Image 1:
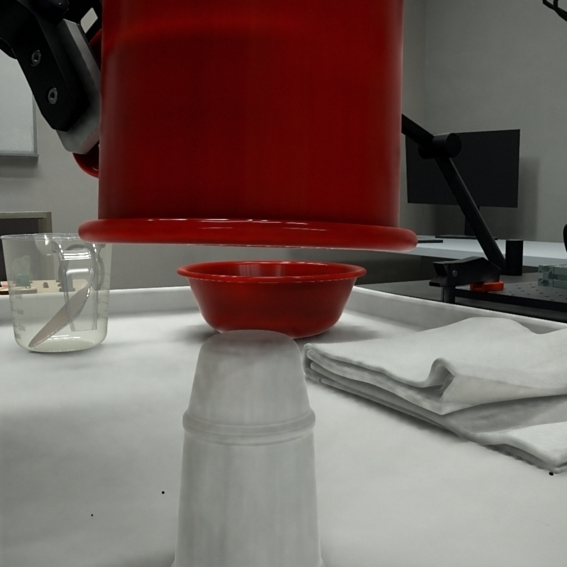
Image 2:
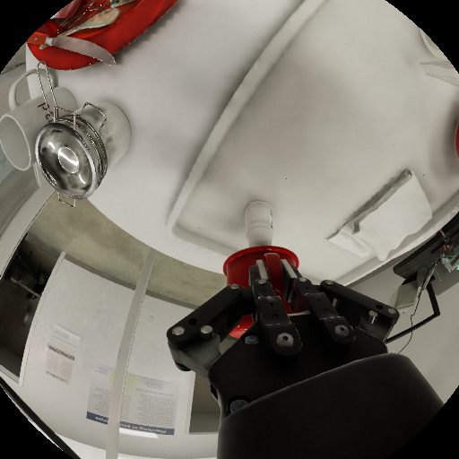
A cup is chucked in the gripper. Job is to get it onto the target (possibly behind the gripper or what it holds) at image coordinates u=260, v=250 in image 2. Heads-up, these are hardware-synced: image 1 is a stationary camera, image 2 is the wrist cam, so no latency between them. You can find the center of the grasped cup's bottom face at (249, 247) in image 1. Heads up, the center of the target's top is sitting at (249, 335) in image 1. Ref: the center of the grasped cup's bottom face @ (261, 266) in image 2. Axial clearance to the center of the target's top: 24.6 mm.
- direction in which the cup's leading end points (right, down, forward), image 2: [0.01, -0.75, 0.66]
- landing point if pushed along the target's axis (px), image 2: (260, 250)

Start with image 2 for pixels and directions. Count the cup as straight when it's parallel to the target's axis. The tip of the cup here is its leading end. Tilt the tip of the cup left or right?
Right

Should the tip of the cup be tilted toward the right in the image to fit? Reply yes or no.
yes
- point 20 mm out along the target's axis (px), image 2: (260, 263)
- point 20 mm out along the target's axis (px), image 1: (249, 264)
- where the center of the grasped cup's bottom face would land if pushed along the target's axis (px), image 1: (249, 335)
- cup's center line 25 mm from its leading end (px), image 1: (251, 157)
